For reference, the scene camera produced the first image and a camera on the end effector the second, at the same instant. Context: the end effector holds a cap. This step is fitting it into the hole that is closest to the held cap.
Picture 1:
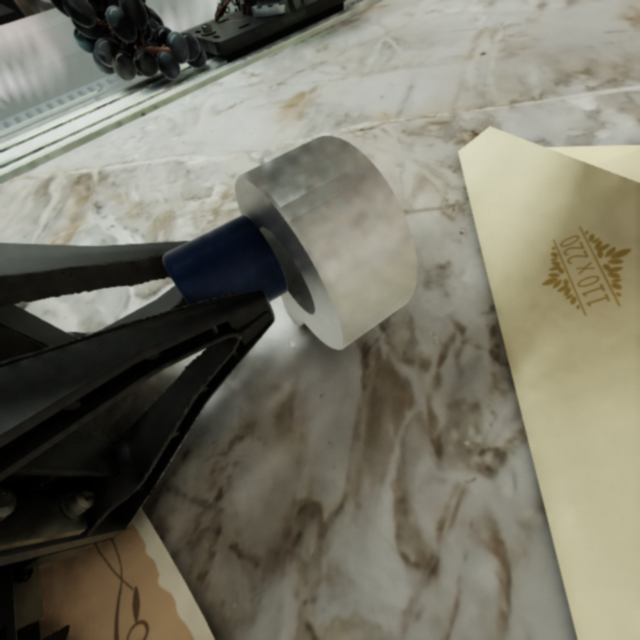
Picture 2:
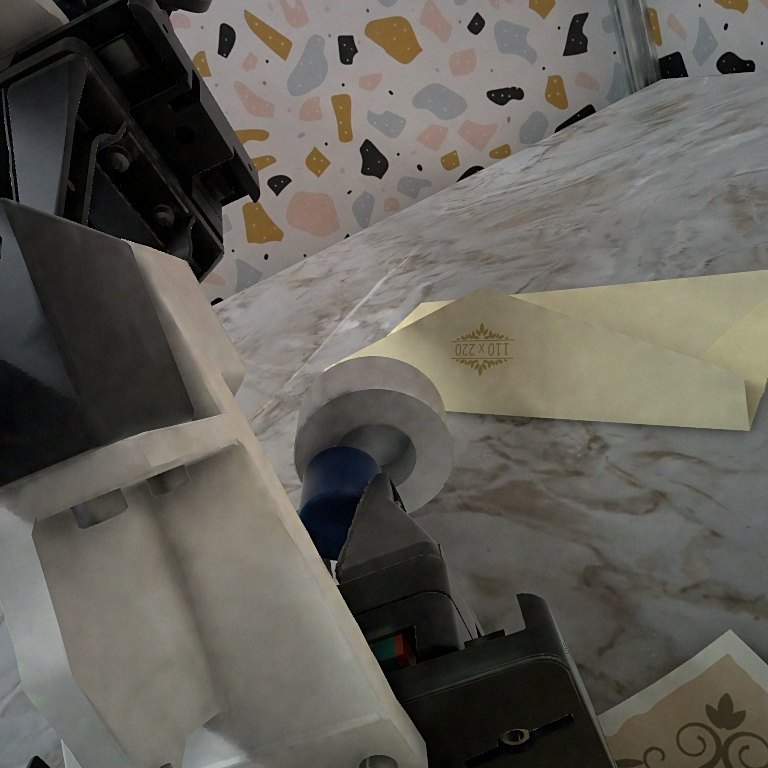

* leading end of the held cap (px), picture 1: (264, 255)
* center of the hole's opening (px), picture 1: (286, 273)
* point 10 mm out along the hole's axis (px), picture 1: (256, 291)
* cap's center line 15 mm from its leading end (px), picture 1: (221, 279)
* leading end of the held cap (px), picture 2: (343, 479)
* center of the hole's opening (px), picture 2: (374, 458)
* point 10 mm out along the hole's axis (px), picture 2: (375, 477)
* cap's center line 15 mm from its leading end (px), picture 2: (341, 507)
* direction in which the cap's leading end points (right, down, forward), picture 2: [-0.04, -0.44, 0.90]
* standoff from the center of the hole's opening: 0.9 mm
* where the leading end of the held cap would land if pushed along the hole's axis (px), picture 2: (343, 477)
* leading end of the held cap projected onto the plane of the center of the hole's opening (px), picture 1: (267, 254)

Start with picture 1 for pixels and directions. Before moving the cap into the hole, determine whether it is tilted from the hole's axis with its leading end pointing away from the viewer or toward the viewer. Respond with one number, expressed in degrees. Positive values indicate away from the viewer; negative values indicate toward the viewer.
1

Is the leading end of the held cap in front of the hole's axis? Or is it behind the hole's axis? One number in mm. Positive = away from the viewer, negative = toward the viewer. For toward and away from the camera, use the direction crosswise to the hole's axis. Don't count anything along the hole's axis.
10.2

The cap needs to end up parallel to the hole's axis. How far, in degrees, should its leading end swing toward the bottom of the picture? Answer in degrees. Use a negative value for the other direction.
-1

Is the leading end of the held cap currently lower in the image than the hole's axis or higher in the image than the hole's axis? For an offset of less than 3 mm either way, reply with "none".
higher

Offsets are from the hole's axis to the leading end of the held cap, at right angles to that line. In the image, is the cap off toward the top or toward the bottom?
Top

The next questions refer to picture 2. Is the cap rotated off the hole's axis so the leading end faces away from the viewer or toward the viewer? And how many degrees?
away, 2°

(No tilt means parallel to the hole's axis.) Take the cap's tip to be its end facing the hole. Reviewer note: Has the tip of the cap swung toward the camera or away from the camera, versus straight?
The tip has swung 2° away from the camera.
